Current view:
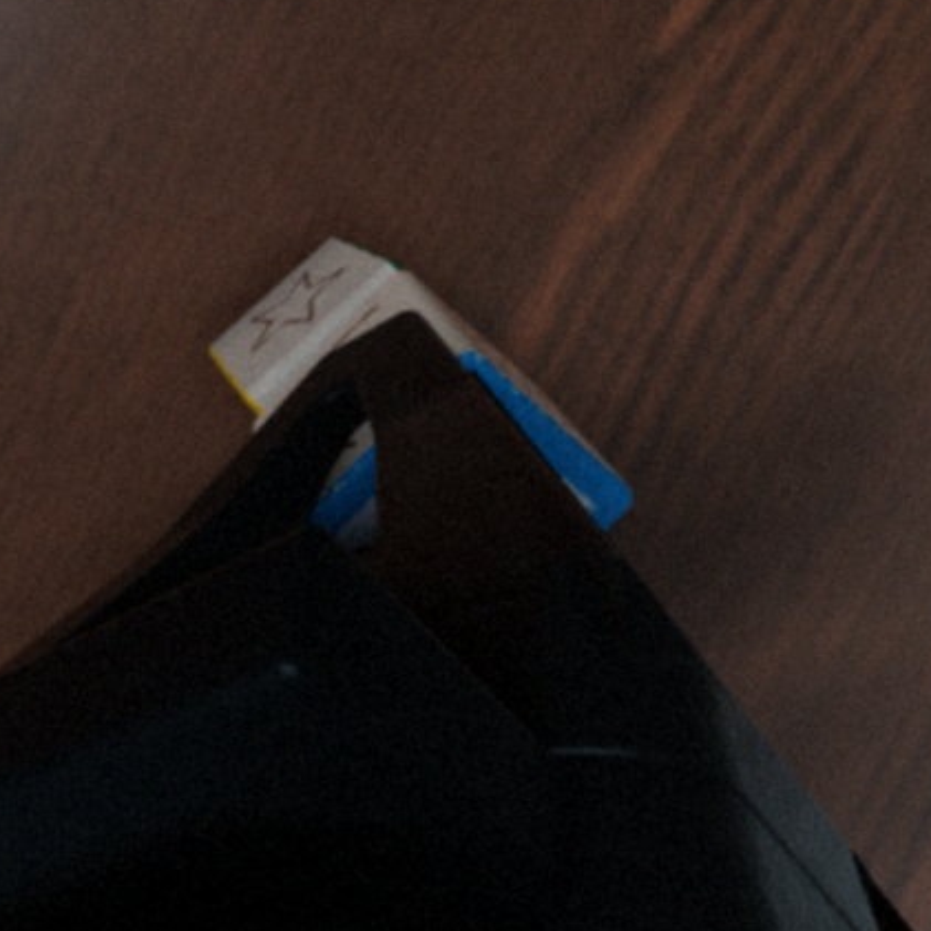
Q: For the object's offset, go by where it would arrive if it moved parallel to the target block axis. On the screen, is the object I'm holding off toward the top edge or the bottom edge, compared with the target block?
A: top
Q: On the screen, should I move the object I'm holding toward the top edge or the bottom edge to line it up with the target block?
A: bottom
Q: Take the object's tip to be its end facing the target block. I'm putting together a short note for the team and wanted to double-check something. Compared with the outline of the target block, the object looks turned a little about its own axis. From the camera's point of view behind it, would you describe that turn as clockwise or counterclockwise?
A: Counterclockwise
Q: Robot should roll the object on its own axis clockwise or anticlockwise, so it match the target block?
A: clockwise
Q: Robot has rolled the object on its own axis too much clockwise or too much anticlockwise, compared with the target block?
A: anticlockwise
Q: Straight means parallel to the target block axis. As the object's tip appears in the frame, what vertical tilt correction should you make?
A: Tip tilted down
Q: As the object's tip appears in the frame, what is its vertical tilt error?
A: Tip tilted up
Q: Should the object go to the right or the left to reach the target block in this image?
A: The right
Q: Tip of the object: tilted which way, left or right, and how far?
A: 9° to the right
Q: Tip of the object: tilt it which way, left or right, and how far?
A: 9° to the left
